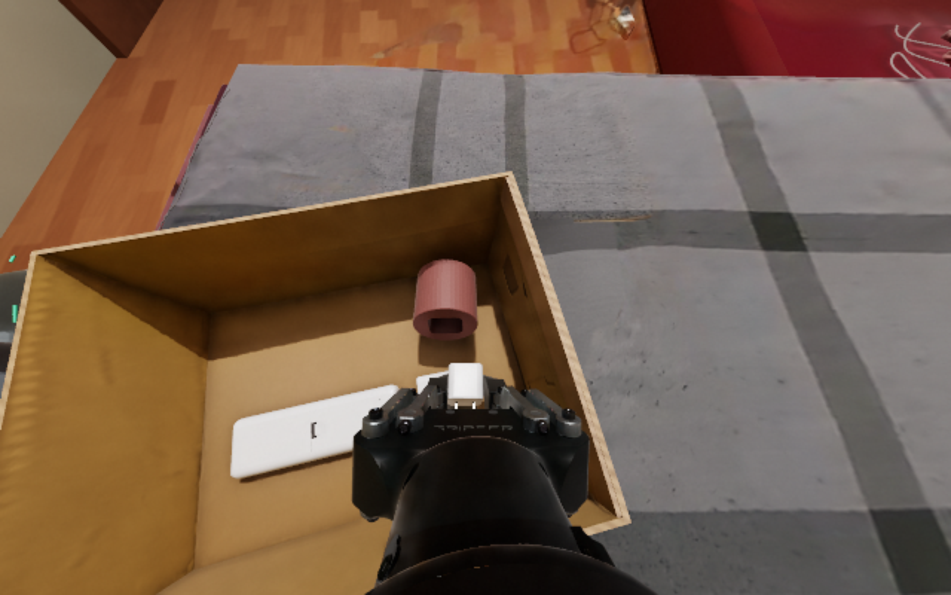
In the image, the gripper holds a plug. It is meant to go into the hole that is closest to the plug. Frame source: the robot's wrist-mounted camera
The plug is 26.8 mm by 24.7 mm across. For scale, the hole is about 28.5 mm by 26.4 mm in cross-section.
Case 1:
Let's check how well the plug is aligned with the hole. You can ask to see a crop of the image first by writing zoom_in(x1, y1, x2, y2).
zoom_in(380, 310, 530, 460)
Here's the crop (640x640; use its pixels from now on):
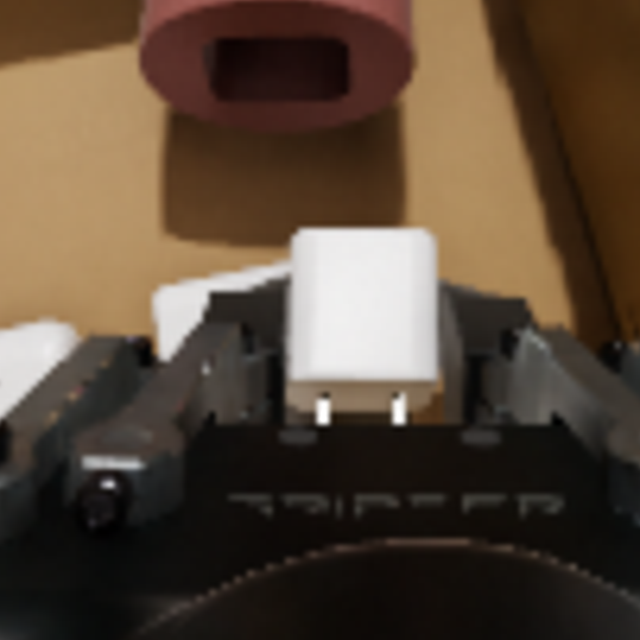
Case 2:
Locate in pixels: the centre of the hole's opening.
(278, 70)
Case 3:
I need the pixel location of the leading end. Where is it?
(361, 246)
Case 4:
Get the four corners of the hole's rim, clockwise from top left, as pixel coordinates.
(197, 38), (348, 34), (352, 100), (214, 104)
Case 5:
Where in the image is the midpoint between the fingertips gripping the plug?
(361, 289)
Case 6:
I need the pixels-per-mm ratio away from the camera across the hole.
2.5
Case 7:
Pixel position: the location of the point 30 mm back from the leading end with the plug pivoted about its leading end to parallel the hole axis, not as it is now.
(364, 410)
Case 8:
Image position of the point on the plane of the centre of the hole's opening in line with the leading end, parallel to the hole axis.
(358, 95)
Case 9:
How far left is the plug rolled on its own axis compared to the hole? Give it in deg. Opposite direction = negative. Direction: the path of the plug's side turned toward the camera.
-4.2
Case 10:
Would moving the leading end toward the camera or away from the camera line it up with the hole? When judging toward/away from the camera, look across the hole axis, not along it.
Toward
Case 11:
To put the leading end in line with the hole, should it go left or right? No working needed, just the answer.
Left
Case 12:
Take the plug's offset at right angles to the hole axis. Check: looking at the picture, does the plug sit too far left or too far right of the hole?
Too far right
